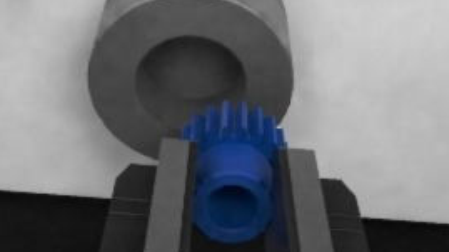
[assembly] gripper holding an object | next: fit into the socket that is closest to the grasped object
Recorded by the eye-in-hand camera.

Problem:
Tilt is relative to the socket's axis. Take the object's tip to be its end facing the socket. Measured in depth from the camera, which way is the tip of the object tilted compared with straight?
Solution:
Away from the camera
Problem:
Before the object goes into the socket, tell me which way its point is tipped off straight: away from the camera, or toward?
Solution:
Away
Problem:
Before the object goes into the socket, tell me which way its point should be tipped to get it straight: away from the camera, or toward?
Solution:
Toward
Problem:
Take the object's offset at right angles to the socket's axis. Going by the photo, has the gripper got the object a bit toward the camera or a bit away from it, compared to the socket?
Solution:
A bit away from the camera, 7 mm.
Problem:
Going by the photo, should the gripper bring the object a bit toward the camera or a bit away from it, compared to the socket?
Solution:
A bit toward the camera, 7 mm.
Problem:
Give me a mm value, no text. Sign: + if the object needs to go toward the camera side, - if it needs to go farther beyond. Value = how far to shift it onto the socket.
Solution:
7
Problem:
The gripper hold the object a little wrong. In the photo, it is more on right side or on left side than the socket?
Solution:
Right side
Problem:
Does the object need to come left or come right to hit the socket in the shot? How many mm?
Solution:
Left, 9 mm
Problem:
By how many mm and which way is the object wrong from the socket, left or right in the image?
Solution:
9 mm right
